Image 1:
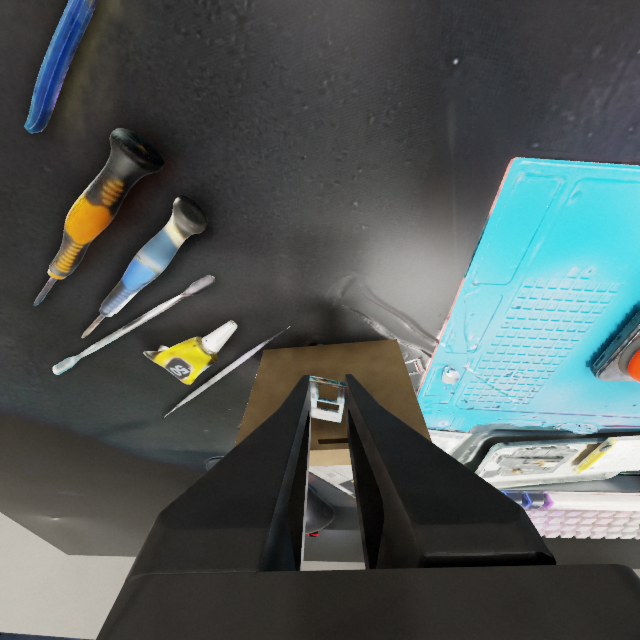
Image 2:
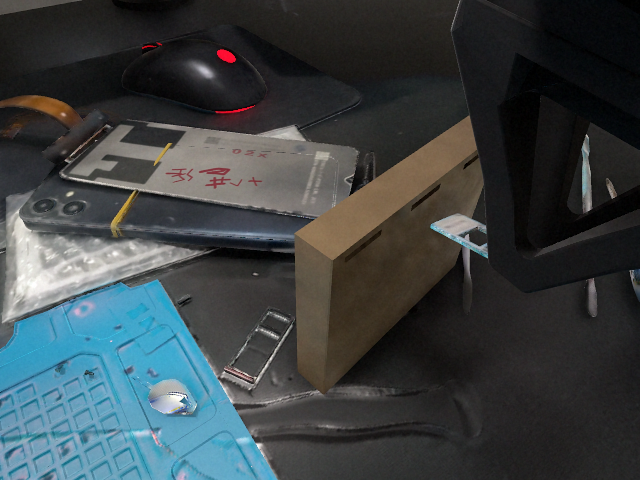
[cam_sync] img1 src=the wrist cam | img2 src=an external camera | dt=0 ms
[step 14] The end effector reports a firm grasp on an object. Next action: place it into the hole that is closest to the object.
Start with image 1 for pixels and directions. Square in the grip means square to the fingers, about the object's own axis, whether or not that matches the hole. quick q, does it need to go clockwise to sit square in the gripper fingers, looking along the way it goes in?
no
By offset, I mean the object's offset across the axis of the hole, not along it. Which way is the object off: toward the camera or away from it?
Away from the camera, 8.8 mm.
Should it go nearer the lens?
Yes
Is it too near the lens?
No
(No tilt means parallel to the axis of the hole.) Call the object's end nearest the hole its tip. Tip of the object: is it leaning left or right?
Left.
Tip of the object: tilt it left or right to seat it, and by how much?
Right by 7°
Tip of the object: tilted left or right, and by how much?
Left by 7°
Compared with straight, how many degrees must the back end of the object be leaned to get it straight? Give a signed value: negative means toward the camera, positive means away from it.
+12°
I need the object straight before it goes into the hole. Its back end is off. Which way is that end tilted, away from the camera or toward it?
Toward the camera.
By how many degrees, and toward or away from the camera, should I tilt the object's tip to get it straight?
12 degrees, toward the camera.
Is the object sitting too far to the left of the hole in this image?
Yes
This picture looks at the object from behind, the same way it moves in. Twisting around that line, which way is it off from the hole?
Clockwise.
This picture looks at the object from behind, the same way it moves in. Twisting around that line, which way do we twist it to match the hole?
Counterclockwise.
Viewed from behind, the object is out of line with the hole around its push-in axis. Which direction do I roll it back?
Counterclockwise
